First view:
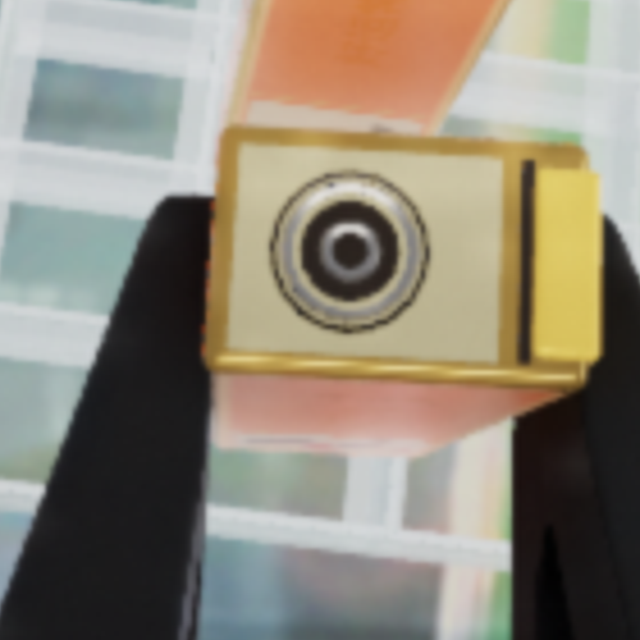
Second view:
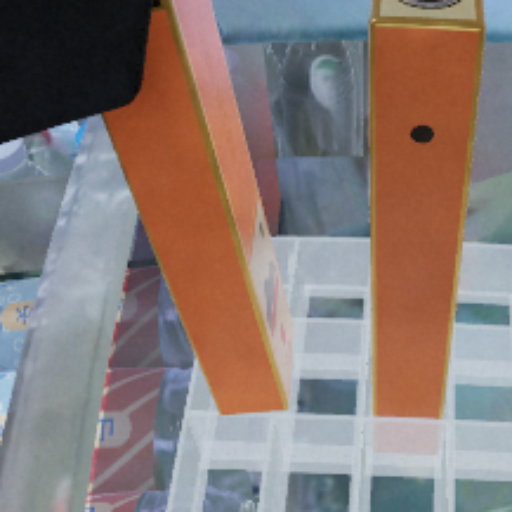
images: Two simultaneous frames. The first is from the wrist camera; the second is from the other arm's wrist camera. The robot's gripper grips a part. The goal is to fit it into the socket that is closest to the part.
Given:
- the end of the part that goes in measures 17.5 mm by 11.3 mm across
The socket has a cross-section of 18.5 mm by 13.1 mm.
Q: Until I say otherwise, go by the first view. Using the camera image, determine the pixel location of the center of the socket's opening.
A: (284, 430)

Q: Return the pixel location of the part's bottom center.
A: (321, 382)

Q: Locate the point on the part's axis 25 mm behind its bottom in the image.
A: (337, 357)

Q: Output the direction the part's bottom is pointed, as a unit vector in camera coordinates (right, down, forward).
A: [-0.07, 0.35, 0.94]

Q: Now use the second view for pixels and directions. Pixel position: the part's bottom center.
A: (257, 371)

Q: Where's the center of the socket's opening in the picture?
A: (237, 363)

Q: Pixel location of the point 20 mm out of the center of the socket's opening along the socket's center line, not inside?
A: (218, 282)

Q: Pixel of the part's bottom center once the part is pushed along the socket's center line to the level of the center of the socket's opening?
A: (259, 376)

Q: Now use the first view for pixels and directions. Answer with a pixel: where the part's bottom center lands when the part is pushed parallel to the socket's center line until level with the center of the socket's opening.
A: (319, 385)

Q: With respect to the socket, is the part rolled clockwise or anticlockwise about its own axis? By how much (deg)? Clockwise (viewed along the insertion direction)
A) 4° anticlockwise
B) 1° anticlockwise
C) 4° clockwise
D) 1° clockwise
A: A

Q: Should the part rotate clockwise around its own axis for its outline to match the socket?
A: Yes

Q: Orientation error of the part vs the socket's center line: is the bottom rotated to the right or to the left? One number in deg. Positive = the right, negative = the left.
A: +4

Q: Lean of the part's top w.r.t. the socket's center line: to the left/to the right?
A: Left

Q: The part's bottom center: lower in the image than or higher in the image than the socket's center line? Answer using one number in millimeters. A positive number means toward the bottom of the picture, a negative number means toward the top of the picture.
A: -3.7

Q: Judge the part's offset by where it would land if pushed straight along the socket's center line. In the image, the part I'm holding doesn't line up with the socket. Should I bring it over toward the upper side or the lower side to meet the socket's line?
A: lower

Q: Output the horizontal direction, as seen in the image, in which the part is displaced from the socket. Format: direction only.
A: right

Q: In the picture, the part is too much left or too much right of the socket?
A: Too much right

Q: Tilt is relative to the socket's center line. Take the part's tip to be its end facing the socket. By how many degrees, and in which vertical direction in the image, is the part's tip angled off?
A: 5° up

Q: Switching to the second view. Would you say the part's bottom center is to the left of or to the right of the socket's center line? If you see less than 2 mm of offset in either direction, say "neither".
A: Right
